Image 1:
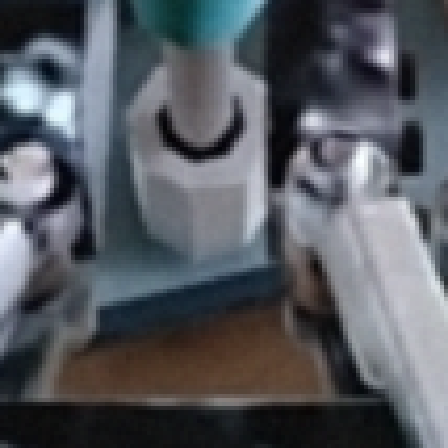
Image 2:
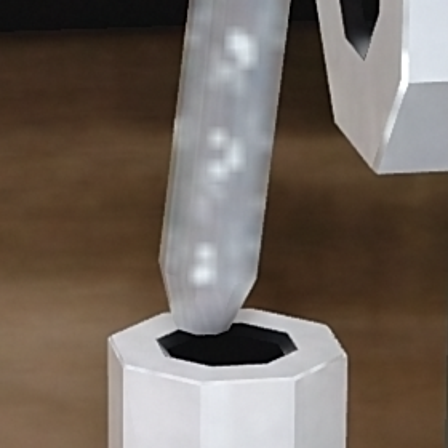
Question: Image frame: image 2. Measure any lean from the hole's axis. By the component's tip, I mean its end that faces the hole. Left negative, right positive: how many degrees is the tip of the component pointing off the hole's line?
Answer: -6.1°
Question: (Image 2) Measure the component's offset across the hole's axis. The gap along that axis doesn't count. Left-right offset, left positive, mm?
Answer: 2.6 mm
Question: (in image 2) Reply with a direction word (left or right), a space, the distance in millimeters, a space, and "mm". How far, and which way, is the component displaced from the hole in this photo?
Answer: left 2.6 mm
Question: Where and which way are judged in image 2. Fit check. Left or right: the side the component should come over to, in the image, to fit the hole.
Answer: Right
